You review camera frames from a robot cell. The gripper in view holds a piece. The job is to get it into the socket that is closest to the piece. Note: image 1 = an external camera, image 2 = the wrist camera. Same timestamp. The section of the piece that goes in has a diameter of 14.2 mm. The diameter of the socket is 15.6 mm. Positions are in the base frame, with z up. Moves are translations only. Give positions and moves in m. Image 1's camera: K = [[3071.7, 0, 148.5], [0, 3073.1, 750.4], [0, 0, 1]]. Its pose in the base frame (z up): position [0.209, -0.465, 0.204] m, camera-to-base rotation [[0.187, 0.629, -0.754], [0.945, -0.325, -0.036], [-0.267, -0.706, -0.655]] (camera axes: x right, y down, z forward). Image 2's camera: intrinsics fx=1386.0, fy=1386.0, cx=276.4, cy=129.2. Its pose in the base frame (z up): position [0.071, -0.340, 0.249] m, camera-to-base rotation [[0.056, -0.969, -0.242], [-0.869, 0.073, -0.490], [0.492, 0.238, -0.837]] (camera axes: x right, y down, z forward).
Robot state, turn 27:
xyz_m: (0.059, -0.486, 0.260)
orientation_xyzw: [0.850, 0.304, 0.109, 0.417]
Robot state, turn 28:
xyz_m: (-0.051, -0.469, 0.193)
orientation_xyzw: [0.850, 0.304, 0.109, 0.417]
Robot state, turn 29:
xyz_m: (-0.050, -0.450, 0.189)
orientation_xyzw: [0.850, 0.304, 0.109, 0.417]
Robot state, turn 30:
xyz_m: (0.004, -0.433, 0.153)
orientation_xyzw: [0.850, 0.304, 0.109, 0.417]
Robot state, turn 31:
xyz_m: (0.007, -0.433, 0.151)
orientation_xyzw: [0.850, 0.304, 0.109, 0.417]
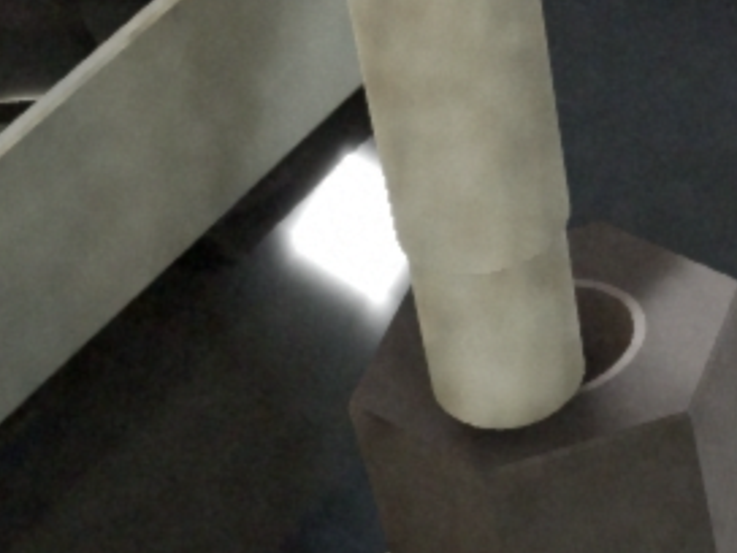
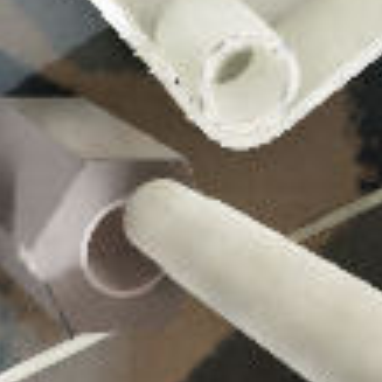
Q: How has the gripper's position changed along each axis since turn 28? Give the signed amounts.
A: (0.058, 0.036, -0.042)
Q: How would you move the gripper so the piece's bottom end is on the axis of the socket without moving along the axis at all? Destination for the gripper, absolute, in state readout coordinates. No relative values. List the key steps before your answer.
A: Now at (0.007, -0.433, 0.151)
Move by (-0.005, 0.005, 0.000)
x: 0.007 - 0.005 = 0.002
y: -0.433 + 0.005 = -0.428
z: 0.151 + 0.000 = 0.151
So: (0.002, -0.428, 0.151)
